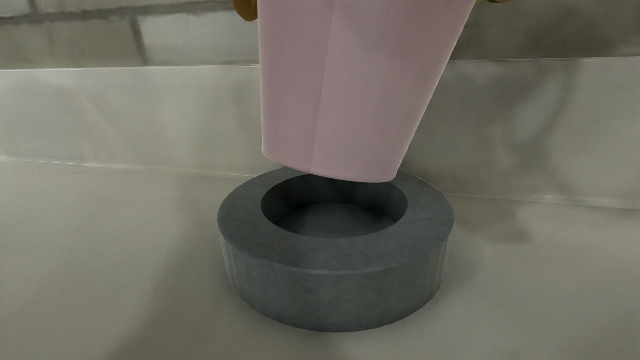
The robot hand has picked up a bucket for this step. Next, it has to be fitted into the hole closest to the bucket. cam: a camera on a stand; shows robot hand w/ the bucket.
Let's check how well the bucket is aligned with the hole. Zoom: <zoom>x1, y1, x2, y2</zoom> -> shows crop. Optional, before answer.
<zoom>140, 0, 480, 340</zoom>
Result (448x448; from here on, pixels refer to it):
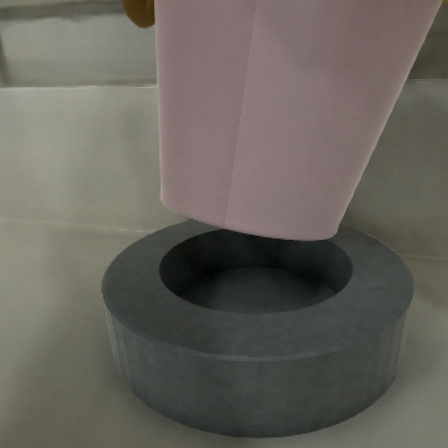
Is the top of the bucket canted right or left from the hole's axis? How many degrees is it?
right, 12°
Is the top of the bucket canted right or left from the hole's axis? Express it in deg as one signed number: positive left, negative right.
-12
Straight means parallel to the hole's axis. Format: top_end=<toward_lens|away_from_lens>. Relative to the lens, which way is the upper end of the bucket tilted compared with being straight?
top_end=away_from_lens
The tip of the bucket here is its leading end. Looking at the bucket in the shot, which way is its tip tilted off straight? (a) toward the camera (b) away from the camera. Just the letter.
a
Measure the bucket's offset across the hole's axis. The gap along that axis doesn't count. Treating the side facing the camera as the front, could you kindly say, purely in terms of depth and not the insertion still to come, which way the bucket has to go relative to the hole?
Toward the front
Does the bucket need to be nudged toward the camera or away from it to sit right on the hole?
Toward it
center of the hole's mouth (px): [254, 260]
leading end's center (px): [248, 212]
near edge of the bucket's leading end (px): [251, 234]
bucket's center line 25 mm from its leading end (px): [261, 149]
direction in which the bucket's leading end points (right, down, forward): [-0.19, 0.95, 0.26]
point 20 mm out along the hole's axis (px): [254, 214]
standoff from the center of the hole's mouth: 20.0 mm
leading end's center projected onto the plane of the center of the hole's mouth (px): [249, 257]
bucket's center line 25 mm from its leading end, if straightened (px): [247, 148]
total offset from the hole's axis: 3.3 mm
